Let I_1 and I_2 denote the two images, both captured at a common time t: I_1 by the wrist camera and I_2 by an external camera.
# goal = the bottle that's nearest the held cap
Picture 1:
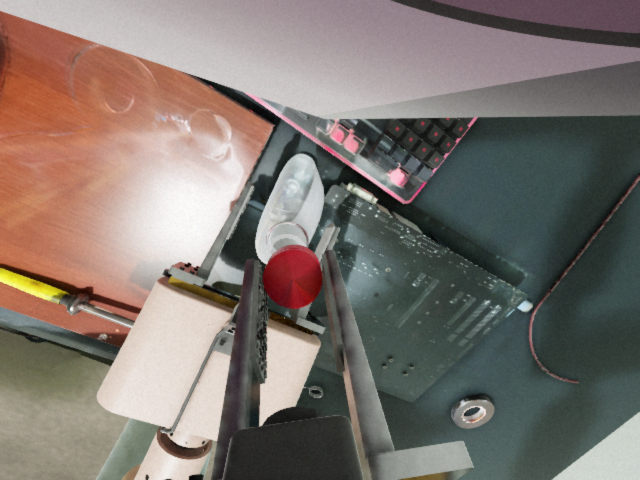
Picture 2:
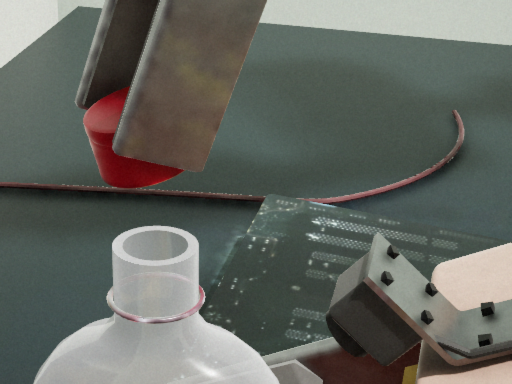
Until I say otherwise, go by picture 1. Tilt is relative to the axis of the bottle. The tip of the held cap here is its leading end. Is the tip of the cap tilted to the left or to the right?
The tip is tilted to the right.
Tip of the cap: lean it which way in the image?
Left
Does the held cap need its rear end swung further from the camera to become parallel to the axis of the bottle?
Yes
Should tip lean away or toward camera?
toward
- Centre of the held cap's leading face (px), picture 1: (294, 272)
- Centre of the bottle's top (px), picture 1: (286, 252)
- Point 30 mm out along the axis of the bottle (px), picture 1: (284, 276)
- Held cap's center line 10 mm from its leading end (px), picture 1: (293, 276)
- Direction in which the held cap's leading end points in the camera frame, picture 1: [-0.06, -0.11, 0.99]
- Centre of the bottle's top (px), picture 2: (155, 245)
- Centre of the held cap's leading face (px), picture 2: (152, 159)
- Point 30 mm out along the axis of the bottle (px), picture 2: (154, 149)
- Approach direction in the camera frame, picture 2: [-0.02, 0.91, 0.42]
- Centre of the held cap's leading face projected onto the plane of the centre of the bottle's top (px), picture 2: (153, 237)
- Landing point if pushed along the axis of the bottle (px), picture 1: (294, 252)
